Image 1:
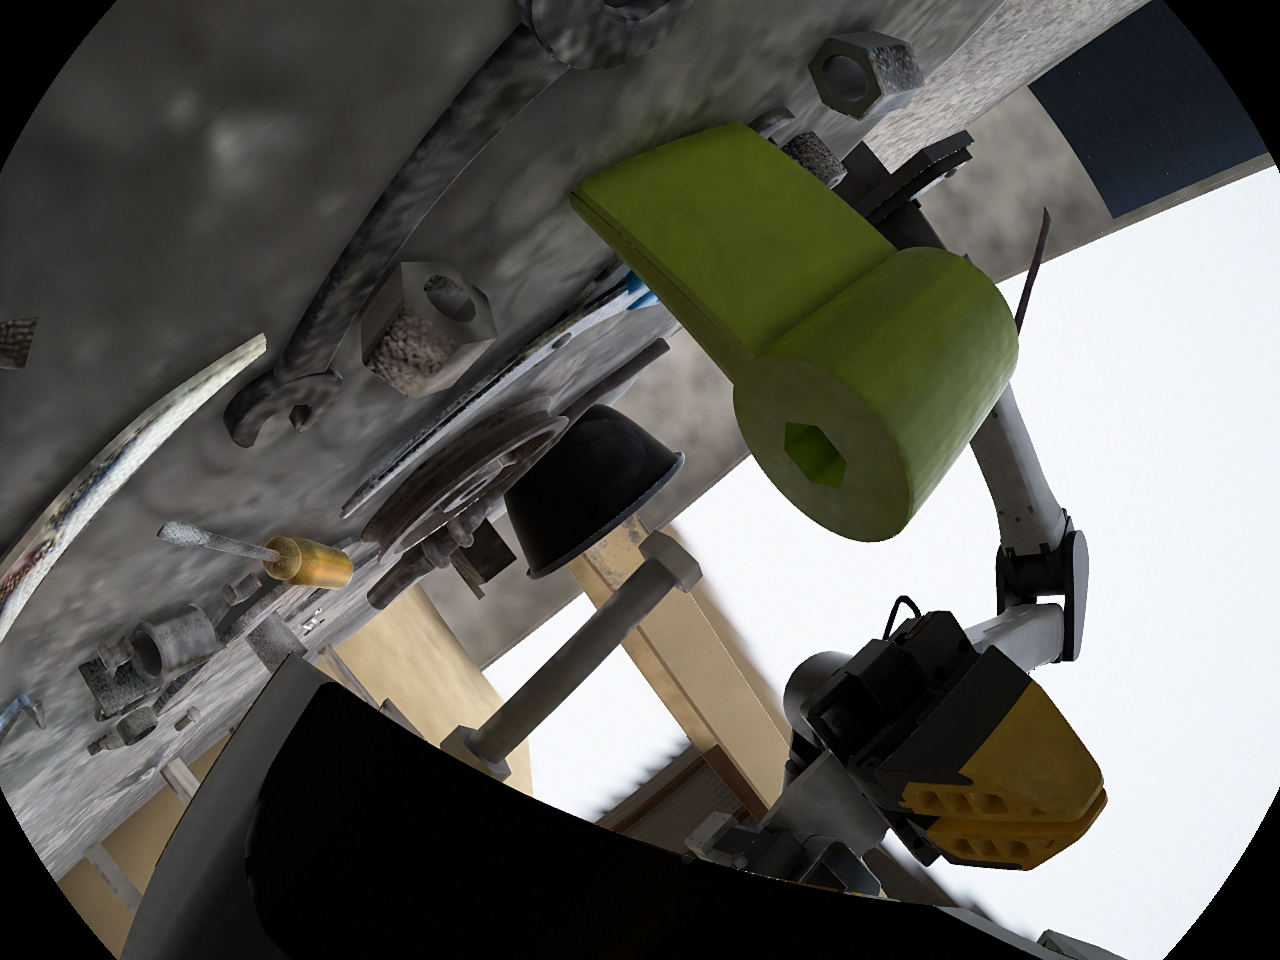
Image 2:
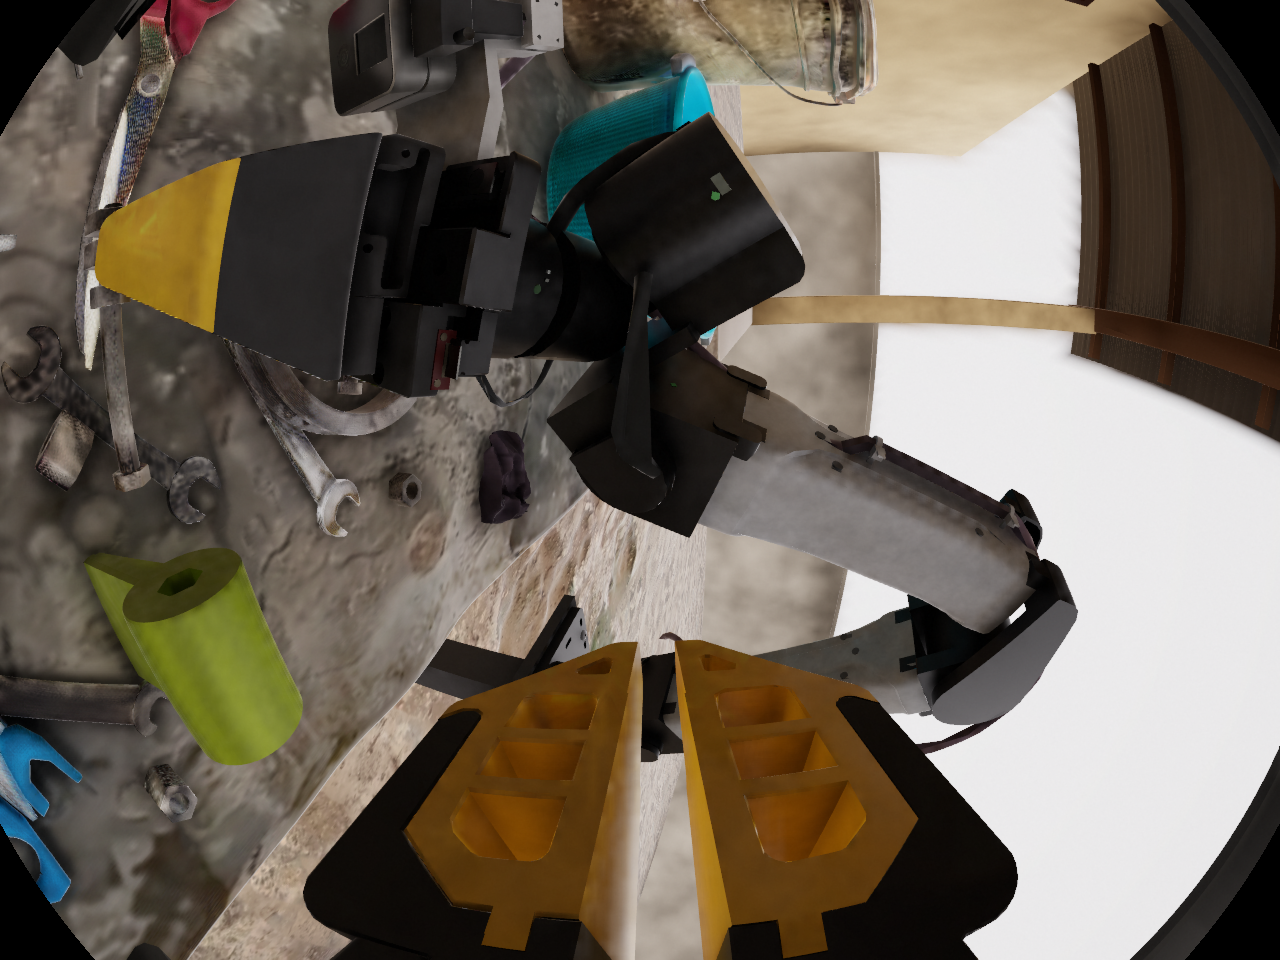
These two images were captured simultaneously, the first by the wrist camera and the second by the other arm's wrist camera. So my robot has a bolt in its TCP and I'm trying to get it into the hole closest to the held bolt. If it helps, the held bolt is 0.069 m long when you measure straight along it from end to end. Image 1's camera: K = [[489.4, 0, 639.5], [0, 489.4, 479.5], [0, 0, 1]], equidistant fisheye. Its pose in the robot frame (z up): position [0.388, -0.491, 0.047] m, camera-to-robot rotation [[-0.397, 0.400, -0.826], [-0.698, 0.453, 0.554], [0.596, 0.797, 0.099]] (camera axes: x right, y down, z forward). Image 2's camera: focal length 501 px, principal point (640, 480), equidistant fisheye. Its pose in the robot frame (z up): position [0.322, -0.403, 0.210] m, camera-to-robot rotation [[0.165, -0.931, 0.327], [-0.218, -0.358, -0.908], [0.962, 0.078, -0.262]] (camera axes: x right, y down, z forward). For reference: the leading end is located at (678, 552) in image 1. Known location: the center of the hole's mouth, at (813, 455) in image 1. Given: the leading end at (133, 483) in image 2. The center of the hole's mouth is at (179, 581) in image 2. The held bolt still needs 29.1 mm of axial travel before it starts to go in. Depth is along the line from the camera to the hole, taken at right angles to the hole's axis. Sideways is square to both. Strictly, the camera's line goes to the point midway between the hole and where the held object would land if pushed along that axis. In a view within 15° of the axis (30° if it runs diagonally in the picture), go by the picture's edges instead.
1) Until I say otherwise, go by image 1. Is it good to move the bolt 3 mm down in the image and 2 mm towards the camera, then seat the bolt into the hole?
No. Swing the bolt's back end 7° up in the image, pivoting on its leading end. Then make that move, and push it straight in.
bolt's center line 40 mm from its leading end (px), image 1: (503, 732)
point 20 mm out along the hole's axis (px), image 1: (734, 528)
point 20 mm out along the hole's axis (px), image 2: (154, 513)
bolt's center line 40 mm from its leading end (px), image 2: (111, 324)
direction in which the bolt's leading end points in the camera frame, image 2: [-0.10, 0.93, 0.36]
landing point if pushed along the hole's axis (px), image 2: (169, 584)
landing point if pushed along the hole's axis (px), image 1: (797, 447)
